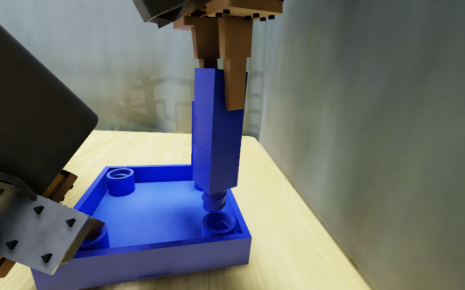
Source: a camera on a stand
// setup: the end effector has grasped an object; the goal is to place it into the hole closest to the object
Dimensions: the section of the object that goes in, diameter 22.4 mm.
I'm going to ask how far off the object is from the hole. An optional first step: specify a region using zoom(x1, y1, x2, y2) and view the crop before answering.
zoom(160, 130, 290, 260)
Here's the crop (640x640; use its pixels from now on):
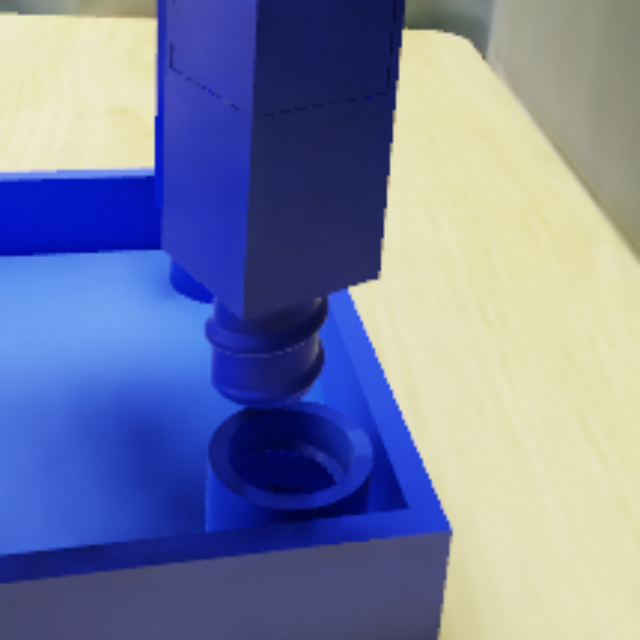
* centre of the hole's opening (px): (291, 450)
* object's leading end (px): (262, 378)
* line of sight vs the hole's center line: 51.4 deg
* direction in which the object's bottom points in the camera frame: [-0.08, 0.95, 0.31]
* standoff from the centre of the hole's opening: 12 mm
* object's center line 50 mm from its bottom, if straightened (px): (275, 139)
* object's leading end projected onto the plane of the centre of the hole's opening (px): (260, 429)

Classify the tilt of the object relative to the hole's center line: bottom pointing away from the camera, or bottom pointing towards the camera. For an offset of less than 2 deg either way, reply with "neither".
neither

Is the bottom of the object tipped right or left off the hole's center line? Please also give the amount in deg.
left, 0.1 deg

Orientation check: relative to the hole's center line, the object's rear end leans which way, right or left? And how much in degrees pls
right, 0.1 deg

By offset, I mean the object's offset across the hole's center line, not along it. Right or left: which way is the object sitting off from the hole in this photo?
left

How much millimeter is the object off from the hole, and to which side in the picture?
6 mm to the left

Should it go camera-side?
Yes.

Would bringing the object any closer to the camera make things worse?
No
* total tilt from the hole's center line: 0.4 deg
